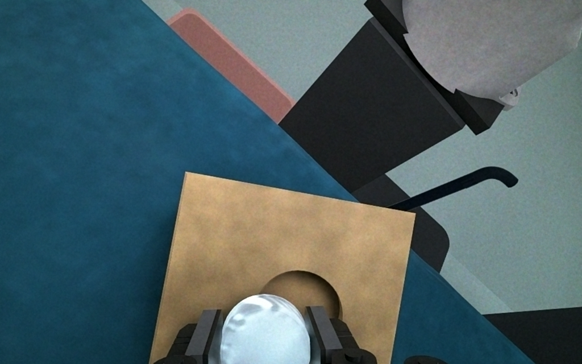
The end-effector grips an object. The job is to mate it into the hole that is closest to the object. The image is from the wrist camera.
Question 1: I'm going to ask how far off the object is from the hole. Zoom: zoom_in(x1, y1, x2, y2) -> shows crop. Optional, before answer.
zoom_in(140, 104, 400, 364)
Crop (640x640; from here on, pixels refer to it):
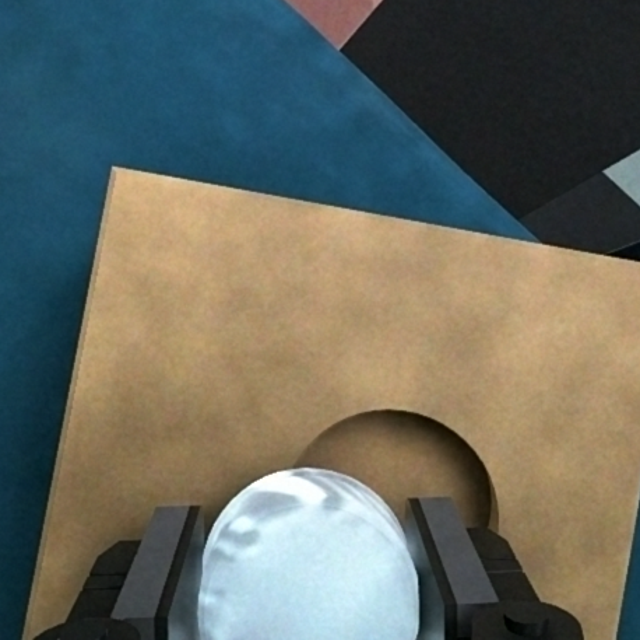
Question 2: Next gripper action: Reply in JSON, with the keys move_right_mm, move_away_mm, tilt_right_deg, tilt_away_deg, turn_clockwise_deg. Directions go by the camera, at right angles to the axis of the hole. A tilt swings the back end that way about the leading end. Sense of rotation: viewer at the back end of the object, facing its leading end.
{"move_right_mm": 12.9, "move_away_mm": -4.3, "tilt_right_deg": -4, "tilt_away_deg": 1, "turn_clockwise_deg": 0}
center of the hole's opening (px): [389, 519]
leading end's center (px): [306, 571]
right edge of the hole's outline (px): [498, 526]
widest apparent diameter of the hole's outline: 221 px
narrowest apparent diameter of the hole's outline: 218 px
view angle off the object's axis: 19°
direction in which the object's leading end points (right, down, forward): [-0.06, 0.04, 1.00]
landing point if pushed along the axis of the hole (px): [312, 539]
